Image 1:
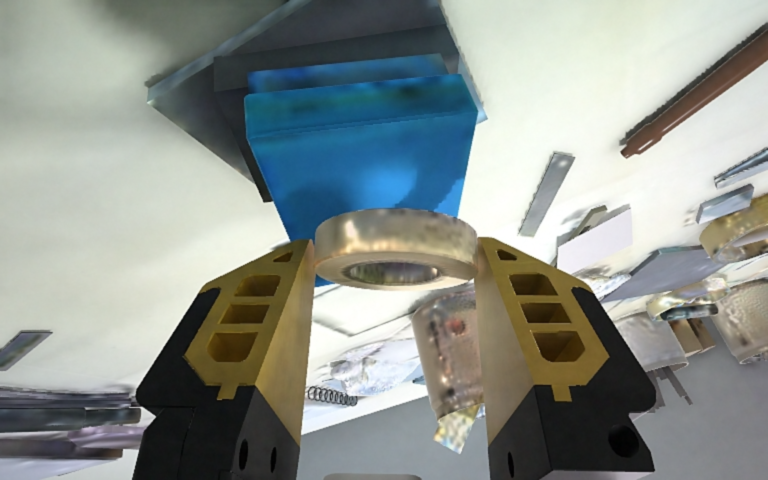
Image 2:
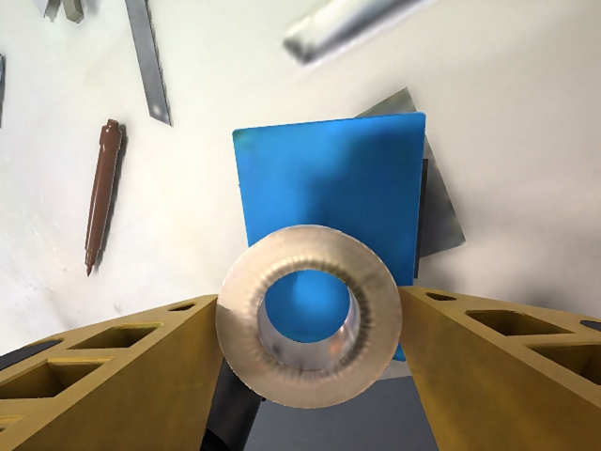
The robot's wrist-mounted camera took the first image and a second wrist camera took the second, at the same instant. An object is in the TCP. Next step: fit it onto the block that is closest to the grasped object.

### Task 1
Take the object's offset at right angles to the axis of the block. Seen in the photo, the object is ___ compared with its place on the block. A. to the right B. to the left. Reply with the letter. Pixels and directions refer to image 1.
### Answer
A

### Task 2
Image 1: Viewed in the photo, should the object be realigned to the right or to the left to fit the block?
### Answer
Left

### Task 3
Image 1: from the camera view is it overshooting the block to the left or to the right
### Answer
to the right

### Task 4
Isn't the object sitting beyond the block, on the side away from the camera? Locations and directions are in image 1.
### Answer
No

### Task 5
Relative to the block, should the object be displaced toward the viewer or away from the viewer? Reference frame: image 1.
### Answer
Away from the viewer

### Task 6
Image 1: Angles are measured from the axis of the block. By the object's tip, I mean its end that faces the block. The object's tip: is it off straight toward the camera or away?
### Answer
Toward, by 12°.

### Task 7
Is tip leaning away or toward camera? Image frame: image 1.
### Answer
toward

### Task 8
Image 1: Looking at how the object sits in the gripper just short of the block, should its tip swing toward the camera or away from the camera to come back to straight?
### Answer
Its tip should swing 12° away from the camera.

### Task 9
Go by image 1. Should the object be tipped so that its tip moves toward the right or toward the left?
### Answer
Its tip should move toward the left.

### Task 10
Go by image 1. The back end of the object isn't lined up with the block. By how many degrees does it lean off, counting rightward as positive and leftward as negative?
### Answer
-14°
